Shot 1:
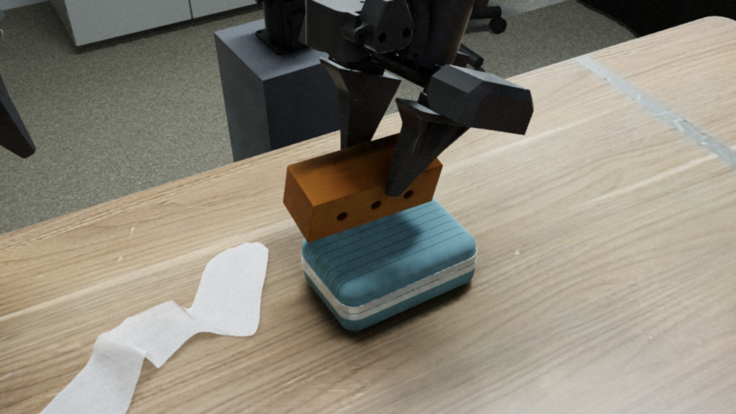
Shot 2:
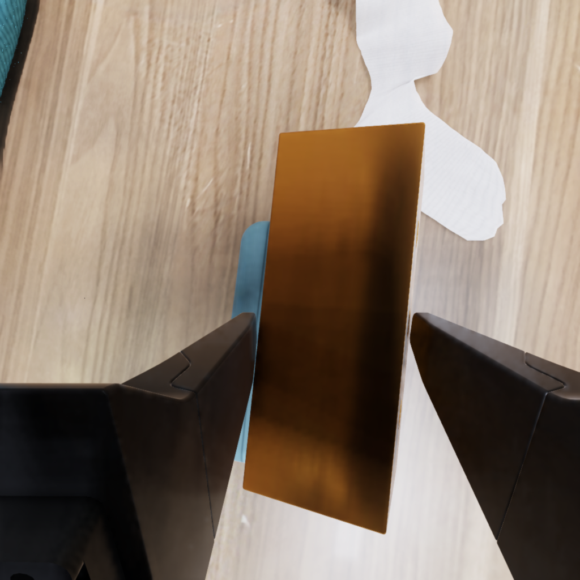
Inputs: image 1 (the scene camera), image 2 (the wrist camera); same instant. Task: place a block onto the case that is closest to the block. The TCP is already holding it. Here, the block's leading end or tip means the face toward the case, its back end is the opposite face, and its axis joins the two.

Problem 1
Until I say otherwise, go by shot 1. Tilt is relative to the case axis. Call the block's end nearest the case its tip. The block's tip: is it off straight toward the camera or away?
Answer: Away, by 11°.

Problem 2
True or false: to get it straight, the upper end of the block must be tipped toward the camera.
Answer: False

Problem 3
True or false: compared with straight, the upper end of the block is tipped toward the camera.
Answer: True

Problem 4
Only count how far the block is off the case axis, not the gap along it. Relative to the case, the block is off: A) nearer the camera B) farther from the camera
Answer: B

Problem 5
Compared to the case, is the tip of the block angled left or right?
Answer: Left.

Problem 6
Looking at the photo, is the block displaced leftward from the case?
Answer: Yes

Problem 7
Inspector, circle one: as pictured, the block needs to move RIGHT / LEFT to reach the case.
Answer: Right
